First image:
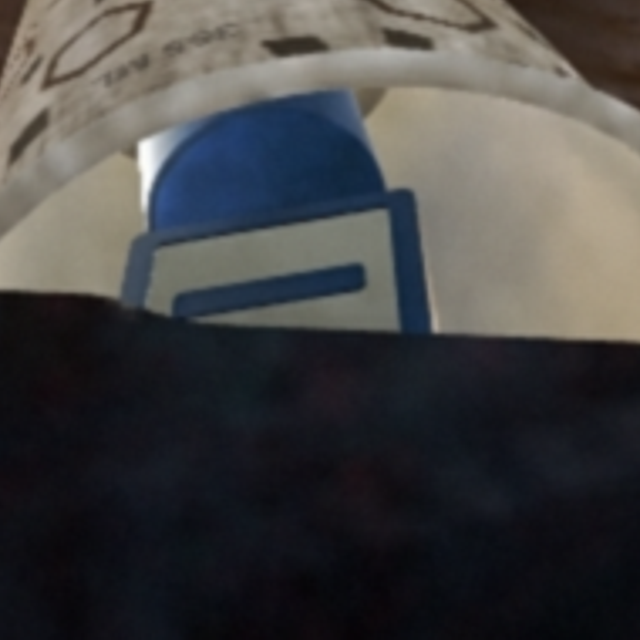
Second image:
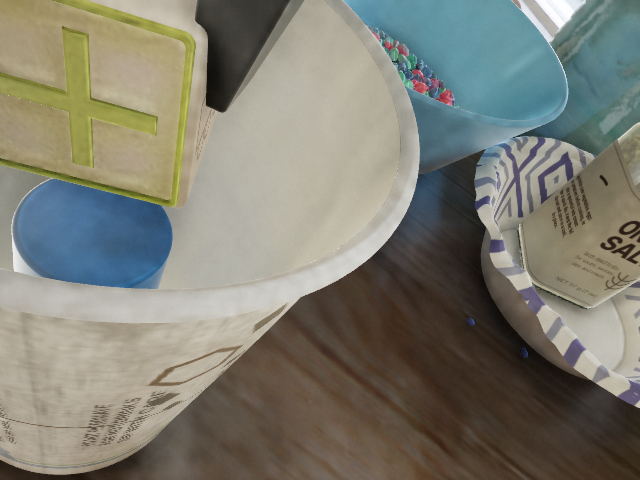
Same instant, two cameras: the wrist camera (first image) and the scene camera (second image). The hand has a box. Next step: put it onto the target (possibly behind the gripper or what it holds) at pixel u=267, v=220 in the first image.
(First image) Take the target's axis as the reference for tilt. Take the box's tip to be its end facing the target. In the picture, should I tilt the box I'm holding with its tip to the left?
Yes
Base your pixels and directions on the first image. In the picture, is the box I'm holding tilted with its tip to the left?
No
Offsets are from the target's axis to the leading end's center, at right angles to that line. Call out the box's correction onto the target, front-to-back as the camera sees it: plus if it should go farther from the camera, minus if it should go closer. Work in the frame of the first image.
+2 mm
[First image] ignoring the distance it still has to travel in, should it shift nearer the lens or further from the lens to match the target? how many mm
further from the lens, 2 mm
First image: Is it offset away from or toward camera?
Toward
